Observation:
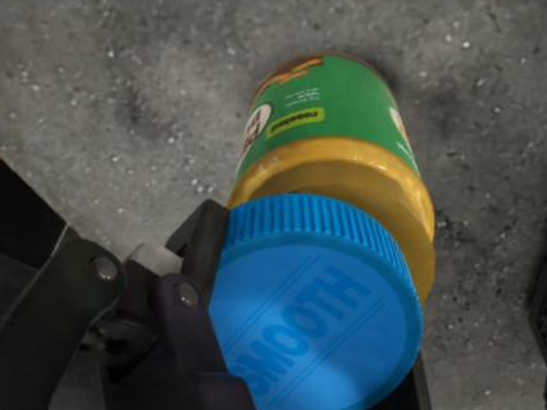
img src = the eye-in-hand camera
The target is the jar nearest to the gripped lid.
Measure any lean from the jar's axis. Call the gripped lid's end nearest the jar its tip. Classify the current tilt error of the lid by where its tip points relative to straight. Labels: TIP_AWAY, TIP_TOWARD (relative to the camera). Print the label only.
TIP_AWAY
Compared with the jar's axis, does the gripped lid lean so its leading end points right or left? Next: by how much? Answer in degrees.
2.5 deg left
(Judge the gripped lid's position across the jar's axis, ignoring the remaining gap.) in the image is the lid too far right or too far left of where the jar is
too far left
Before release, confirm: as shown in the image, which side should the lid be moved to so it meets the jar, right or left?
Right
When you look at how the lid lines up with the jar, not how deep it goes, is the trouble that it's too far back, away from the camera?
Yes
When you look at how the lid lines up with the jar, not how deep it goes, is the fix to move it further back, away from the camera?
No
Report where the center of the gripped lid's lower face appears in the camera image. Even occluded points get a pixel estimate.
(294, 294)
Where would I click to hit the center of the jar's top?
(330, 273)
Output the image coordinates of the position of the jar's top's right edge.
(436, 272)
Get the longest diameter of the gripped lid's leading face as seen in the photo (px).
230
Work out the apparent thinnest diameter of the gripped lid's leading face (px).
186
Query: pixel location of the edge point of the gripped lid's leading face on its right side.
(408, 290)
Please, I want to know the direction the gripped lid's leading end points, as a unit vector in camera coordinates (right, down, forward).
[-0.03, -0.46, 0.89]
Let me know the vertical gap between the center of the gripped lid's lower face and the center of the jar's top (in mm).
7.2
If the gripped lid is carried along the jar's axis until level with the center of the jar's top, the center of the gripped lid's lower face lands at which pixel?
(294, 280)
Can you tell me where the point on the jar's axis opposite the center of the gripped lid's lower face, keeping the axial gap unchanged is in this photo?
(331, 288)
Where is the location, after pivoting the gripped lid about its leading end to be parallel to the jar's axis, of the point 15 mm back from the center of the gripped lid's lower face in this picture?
(293, 328)
